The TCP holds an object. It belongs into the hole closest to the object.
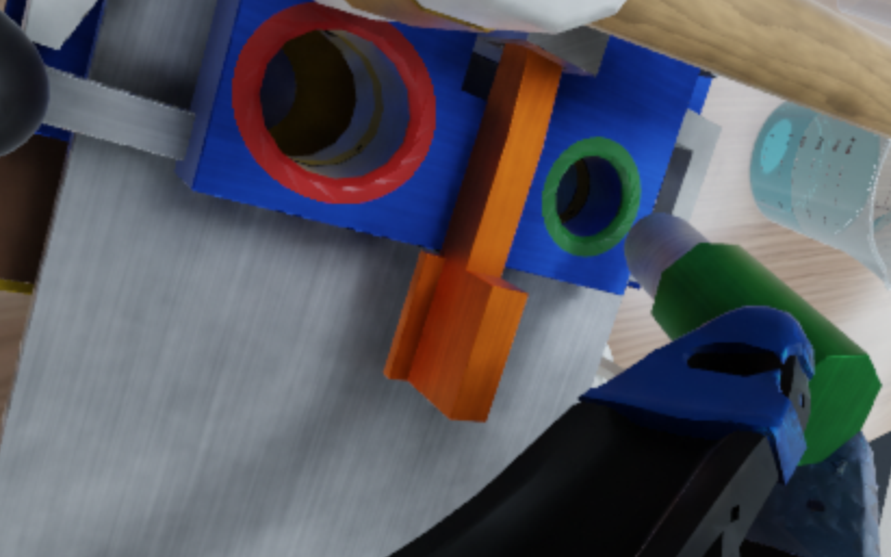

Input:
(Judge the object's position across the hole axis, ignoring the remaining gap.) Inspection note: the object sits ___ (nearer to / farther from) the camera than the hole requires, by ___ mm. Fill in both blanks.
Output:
Farther from, 10 mm
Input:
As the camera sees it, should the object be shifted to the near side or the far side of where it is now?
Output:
the near side
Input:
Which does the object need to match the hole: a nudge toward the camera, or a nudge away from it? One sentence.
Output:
It needs a nudge toward the camera.
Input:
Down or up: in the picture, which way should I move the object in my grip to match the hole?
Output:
up
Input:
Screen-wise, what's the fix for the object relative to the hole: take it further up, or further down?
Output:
Take it further up on the screen.
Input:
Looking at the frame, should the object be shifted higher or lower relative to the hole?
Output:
Higher
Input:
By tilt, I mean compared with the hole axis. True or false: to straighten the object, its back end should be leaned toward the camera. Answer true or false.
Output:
false
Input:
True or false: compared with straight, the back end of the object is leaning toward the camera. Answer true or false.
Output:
true
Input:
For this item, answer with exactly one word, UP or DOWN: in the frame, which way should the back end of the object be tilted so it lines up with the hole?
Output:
UP
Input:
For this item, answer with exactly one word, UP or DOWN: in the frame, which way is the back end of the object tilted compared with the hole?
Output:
DOWN
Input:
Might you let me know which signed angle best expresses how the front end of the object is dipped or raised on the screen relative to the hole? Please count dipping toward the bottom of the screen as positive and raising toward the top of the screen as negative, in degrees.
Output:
-14°
